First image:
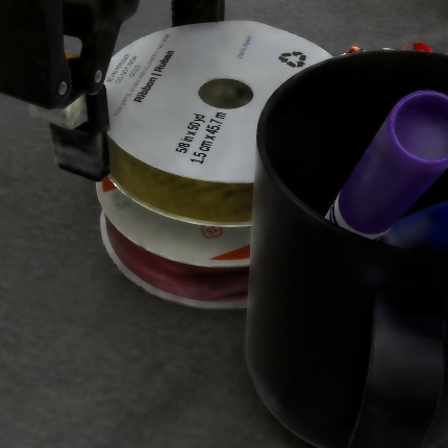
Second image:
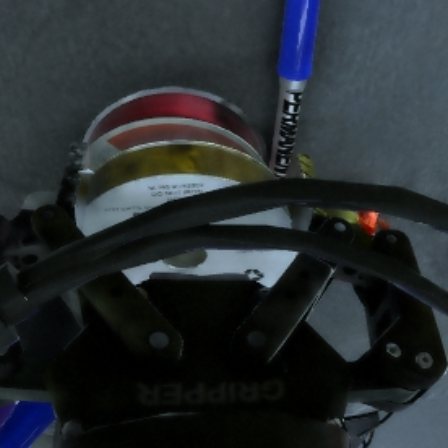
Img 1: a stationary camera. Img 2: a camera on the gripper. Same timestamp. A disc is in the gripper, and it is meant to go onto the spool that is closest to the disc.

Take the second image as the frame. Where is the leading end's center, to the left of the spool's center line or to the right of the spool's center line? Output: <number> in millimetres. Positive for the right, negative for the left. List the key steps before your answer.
Leading end at (181, 220), spool at (171, 201)
Gap along the axis ≈ 13.2 mm
Pushed straight on, it lands at (182, 200)
Its miss has a component of 11.3 px to the right
Scale that way ≈ 2.06 px/mm
Offset = 11.3 / 2.06 = 5.5 mm
So: 5.5
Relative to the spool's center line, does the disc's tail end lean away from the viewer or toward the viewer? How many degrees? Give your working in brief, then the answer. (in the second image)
Leading end at (181, 220)
20 mm back along its center line: (181, 255)
If it were straight, that would be at (180, 254)
The difference has a component of 1.0 px away from the viewer
At about 1.39 px/mm, that's 1.0 / 1.39 = 0.7 mm
Its tail end leans asin(0.7 / 20) = 2° that way, so its leading end points toward the viewer
So: 2° away
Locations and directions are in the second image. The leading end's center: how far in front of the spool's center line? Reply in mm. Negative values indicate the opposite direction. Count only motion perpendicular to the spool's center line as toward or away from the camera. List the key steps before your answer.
The second image: leading end at (181, 220), spool at (171, 201)
The first image: leading end at (221, 137), spool at (218, 172)
Let g be the gap along the axis, d the offset away from the second image's camera, and s the offset to the right in the second image
s ≈ 5.5 mm
In the second image it looks 8.3 mm out along the axis: 0.72 g + 0.7 d - 0.01 s = 8.3
In the first image it looks 13.6 mm out along the axis: 0.75 g - 0.27 d + 0.6 s = 13.6
Solving: g = 13.2 mm, d = -1.6 mm
So: 1.6
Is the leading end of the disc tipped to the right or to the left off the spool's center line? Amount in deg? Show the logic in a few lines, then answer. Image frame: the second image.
Leading end at (181, 220)
20 mm back along its center line: (181, 255)
If it were straight, that would be at (180, 254)
The difference has a component of 0.8 px to the right
At about 2.3 px/mm, that's 0.8 / 2.3 = 0.3 mm
Its tail end leans asin(0.3 / 20) = 1° that way, so its leading end points to the left
So: 1° left
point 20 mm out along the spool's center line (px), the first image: (219, 133)
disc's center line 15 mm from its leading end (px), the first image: (224, 106)
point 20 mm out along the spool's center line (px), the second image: (169, 233)
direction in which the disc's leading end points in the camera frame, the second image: [0.01, -0.59, 0.80]
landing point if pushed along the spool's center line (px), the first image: (220, 163)
